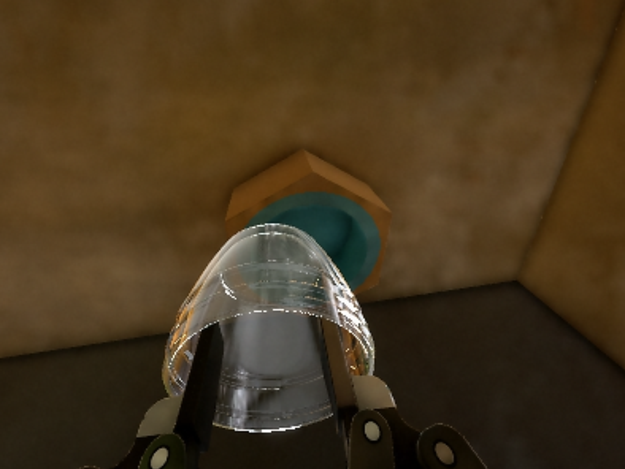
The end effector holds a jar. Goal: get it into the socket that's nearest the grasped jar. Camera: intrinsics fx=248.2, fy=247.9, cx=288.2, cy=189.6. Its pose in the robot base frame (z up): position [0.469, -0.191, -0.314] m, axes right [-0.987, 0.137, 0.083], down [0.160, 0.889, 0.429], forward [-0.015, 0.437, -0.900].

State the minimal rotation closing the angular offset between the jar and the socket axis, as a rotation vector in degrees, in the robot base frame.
[-1, -2, 0]

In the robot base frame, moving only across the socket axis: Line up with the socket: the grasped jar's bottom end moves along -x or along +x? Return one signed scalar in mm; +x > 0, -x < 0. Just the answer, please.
-25.0

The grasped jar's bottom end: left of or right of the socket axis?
left

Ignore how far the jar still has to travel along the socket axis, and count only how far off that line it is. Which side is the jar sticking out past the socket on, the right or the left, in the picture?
left

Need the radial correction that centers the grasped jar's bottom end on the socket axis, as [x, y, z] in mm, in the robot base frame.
[-25.0, 8.6, 0.0]

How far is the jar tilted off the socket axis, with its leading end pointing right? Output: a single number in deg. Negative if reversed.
2

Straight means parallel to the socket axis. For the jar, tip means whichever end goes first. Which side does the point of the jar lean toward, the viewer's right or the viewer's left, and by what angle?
The viewer's right, 2°

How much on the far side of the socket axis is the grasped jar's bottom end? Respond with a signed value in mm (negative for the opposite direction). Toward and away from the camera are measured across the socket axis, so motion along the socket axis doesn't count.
-7.9
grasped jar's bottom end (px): (272, 265)
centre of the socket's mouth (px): (309, 256)
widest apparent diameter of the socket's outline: 119 px
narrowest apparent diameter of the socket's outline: 92 px
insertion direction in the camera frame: [-0.08, -0.43, 0.90]
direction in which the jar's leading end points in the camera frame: [-0.05, -0.42, 0.90]
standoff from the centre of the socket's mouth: 12.2 mm
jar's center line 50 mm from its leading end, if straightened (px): (274, 343)
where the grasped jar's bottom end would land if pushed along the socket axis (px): (271, 252)
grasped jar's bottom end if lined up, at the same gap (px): (312, 269)
